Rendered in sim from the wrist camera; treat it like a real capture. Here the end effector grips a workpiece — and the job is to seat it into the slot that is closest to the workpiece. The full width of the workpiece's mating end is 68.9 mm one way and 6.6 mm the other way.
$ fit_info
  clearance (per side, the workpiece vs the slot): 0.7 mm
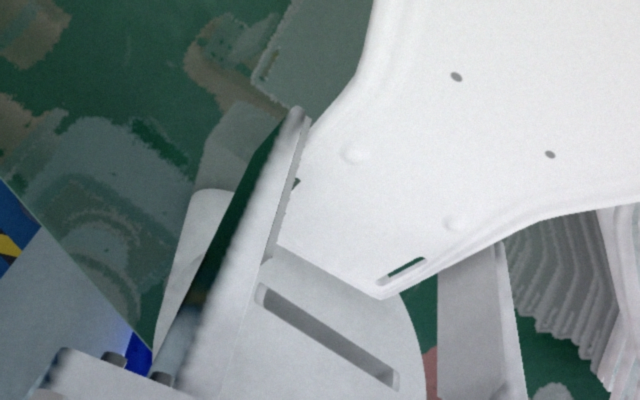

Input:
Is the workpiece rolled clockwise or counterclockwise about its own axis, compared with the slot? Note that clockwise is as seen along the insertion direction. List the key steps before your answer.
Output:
Across its leading end, its midline runs from (239, 215) to (379, 294)
Matched to the slot, that would run from (240, 213) to (379, 296)
So it's rolled about 2° counterclockwise
Answer: counterclockwise
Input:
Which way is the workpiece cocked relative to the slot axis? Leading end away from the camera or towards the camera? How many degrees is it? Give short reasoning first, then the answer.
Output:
Leading end at (313, 257)
50 mm back along its center line: (407, 188)
If it were straight, that would be at (420, 196)
The difference has a component of 6.7 px towards the camera
At about 1.5 px/mm, that's 6.7 / 1.5 = 4.5 mm
Its back end leans asin(4.5 / 50) = 5° that way, so its leading end points away from the camera
Answer: away, 5°
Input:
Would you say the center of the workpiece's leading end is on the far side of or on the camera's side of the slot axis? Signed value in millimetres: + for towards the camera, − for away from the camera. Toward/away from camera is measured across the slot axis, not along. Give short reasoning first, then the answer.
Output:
Leading end at (313, 257), slot at (333, 340)
Gap along the axis ≈ 15.4 mm
Pushed straight in, it lands at (287, 272)
Its miss has a component of 13.5 px towards the camera
Scale that way ≈ 1.76 px/mm
Offset = 13.5 / 1.76 = 7.7 mm
Answer: 7.7
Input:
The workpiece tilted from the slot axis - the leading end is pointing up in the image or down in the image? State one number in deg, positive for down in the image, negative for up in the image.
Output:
4
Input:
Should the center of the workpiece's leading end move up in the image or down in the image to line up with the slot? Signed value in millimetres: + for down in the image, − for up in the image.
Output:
31.2
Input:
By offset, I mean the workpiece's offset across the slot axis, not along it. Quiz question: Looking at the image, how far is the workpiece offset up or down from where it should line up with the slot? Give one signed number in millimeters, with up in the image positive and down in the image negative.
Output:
+31.2 mm
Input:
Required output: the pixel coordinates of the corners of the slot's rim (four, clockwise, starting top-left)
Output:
(267, 287), (393, 370), (392, 388), (261, 305)
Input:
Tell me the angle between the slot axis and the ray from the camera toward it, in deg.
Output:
48°
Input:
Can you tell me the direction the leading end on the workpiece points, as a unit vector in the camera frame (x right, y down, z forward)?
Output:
[-0.58, 0.50, 0.64]
